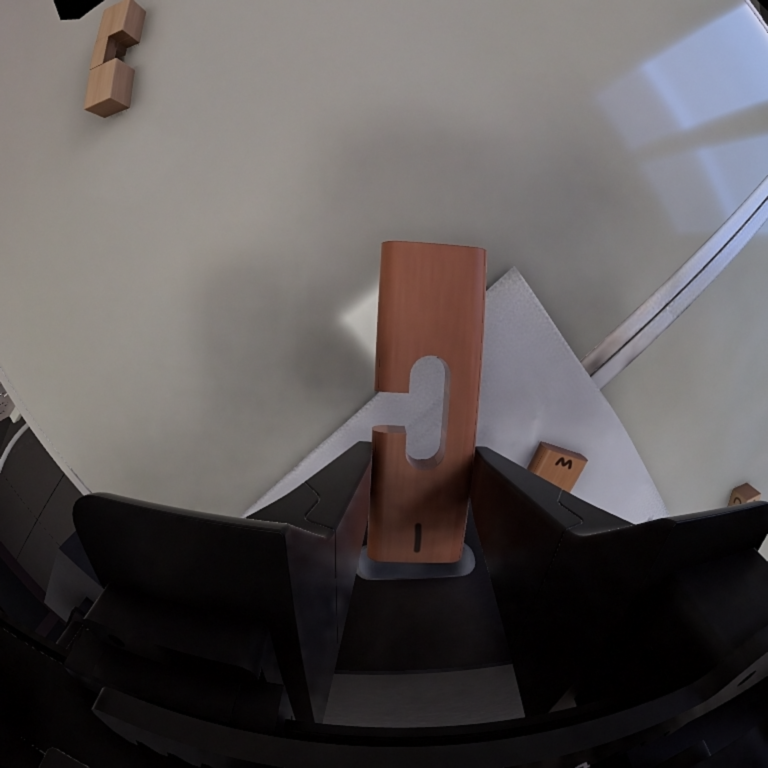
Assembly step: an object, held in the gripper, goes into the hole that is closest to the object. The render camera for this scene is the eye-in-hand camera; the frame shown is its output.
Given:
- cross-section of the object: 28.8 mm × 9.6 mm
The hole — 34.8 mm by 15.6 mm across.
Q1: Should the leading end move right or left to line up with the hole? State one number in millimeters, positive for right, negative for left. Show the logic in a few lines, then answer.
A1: Leading end at [414, 554], hole at [414, 560]
Gap along the axis ≈ 3.9 mm
Pushed straight in, it lands at [414, 563]
Its miss has a component of 0.2 px left
Scale that way ≈ 3.22 px/mm
Offset = 0.2 / 3.22 = 0.1 mm
Answer: 0.1
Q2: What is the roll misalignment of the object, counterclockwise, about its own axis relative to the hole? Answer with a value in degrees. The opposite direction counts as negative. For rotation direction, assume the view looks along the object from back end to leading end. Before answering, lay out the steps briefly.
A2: Across its leading end, its midline runs from [367, 552] to [460, 554]
Matched to the hole, that would run from [367, 552] to [460, 554]
So it's rolled about 0°
Answer: 0
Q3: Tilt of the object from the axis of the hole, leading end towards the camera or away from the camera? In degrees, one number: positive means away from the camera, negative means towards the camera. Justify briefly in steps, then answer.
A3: If it were straight, the object would be seen about 47° from end-on
It's seen about 59° from end-on
Its back end leans 59 - 47 = 12° away from the camera, so its leading end points towards the camera
Answer: -12
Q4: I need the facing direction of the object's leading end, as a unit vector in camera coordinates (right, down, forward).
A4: [-0.05, 0.99, 0.11]
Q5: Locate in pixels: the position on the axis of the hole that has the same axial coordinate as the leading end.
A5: [414, 551]
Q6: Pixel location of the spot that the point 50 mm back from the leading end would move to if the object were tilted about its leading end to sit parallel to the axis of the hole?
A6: [415, 399]
